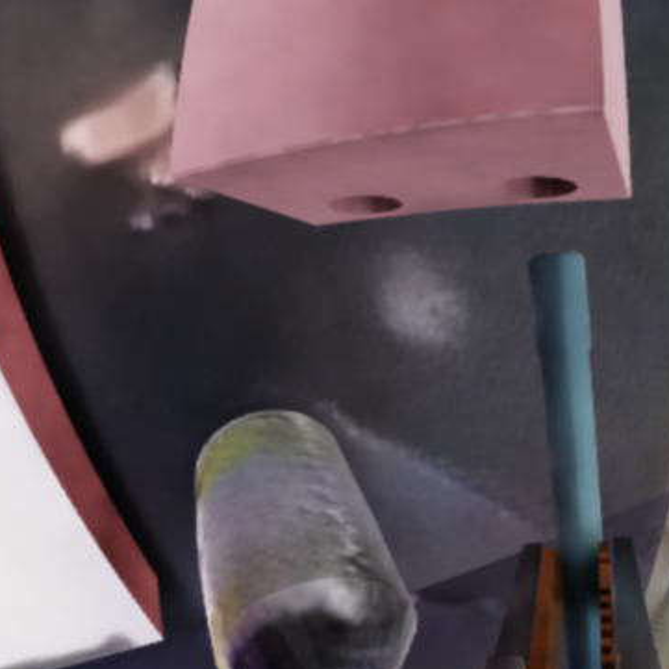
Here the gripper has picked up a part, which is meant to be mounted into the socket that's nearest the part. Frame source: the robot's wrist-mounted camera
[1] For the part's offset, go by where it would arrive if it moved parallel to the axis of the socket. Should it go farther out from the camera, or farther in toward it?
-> Farther in toward the camera, 9 mm.
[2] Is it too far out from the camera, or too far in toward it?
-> Too far out from the camera, 9 mm.
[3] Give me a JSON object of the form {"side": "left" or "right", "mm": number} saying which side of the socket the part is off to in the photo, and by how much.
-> {"side": "right", "mm": 3}
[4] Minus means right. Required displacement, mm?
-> 3 mm
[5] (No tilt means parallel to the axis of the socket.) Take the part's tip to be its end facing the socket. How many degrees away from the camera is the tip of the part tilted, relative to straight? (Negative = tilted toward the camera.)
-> -8.9°
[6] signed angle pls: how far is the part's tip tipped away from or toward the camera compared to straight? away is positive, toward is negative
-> -8.9°
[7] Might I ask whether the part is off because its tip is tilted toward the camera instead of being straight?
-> Yes
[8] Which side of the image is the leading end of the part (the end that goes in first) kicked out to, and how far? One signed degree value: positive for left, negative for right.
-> 4.2°
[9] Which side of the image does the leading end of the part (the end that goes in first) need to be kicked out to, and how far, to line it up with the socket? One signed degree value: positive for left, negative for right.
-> -4.2°
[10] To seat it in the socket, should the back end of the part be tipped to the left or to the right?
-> left
